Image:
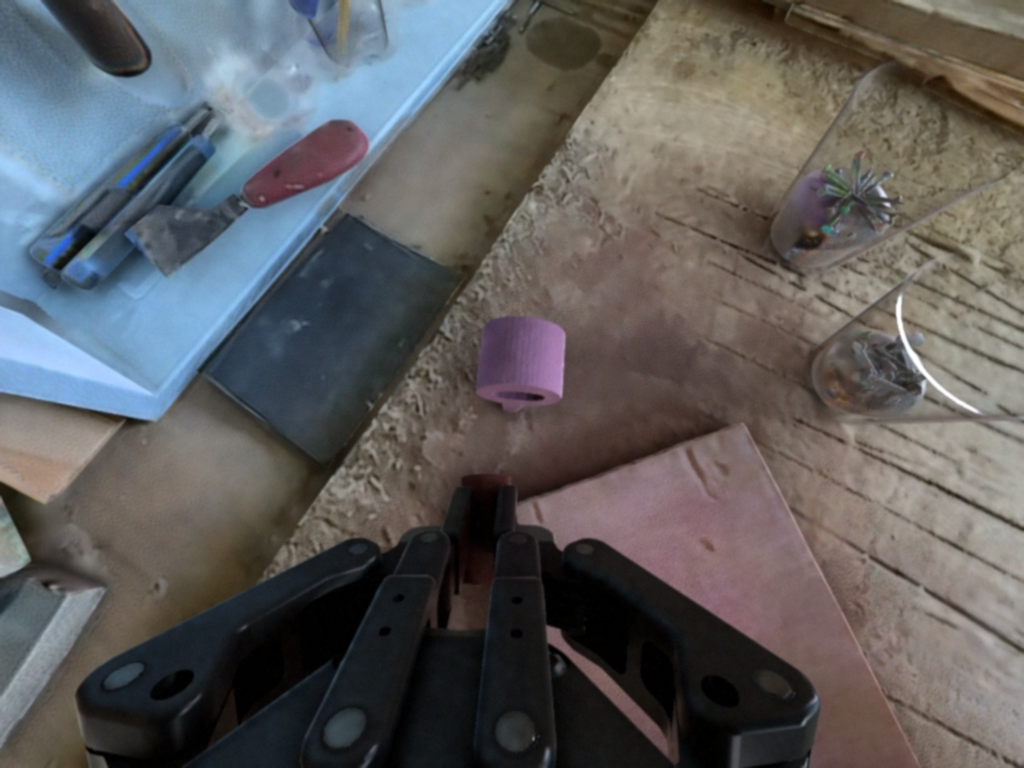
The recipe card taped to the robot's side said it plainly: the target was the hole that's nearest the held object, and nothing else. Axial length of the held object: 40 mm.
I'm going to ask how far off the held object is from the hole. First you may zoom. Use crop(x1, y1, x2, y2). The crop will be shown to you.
crop(330, 330, 650, 650)
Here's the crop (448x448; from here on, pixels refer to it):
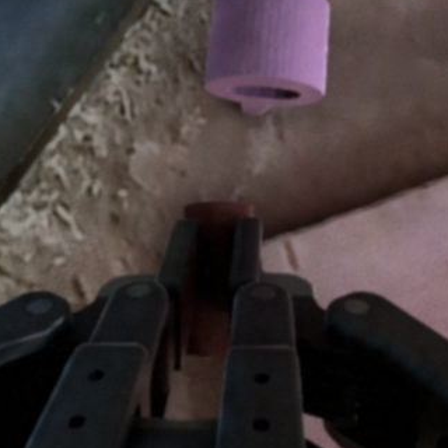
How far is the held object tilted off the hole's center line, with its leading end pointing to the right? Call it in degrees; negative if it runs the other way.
-5
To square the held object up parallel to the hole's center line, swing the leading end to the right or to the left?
Right
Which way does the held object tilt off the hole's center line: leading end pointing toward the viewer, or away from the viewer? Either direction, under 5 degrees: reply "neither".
neither
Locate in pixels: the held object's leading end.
(218, 203)
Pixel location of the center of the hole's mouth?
(263, 92)
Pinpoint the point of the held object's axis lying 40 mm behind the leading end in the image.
(215, 355)
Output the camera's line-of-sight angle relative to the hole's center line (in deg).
76 degrees
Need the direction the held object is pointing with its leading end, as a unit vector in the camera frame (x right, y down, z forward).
[0.00, -0.95, 0.32]
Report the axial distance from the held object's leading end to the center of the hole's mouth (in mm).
36 mm
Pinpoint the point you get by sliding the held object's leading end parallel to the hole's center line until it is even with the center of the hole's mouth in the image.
(230, 84)
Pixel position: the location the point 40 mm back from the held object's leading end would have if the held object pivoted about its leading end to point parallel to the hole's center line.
(203, 353)
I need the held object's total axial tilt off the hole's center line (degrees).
6 degrees
